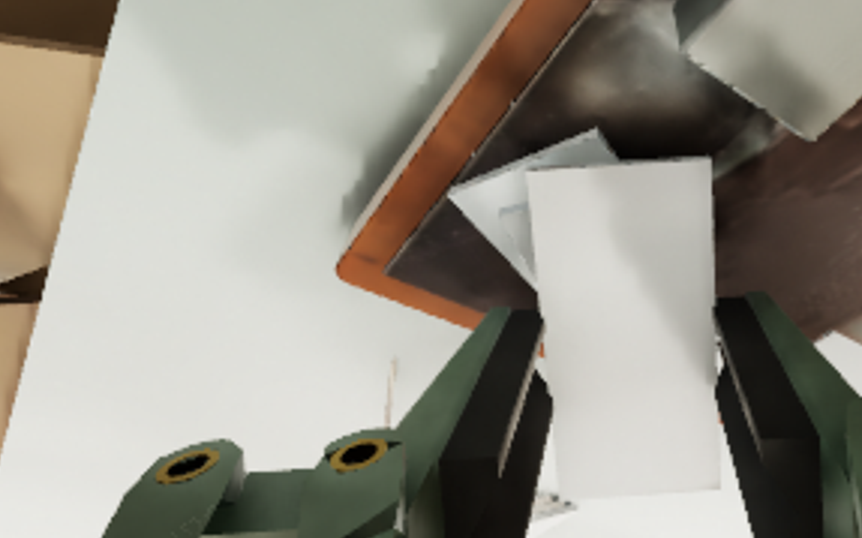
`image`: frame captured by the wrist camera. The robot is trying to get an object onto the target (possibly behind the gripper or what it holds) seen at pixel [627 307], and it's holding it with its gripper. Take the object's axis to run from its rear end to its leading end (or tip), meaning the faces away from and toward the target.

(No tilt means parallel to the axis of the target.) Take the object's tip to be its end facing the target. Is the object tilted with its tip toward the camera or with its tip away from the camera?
It's tilted 23° with its tip away from the camera.
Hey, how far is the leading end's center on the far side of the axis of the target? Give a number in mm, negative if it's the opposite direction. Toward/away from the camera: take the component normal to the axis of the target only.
-12.4
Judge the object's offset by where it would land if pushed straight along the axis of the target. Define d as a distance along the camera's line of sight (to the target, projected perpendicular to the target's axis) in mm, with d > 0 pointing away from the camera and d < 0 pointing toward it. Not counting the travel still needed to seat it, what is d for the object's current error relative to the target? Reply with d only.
-12.4
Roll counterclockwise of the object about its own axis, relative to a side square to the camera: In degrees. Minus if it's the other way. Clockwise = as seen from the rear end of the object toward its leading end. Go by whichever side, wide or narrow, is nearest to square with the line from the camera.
2
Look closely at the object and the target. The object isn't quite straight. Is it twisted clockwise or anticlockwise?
clockwise
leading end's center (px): (630, 335)
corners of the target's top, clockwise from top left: (496, 215), (664, 178), (728, 377), (601, 400)
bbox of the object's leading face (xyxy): [527, 155, 719, 493]
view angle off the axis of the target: 54 degrees
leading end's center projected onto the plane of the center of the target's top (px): (628, 273)
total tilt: 23 degrees
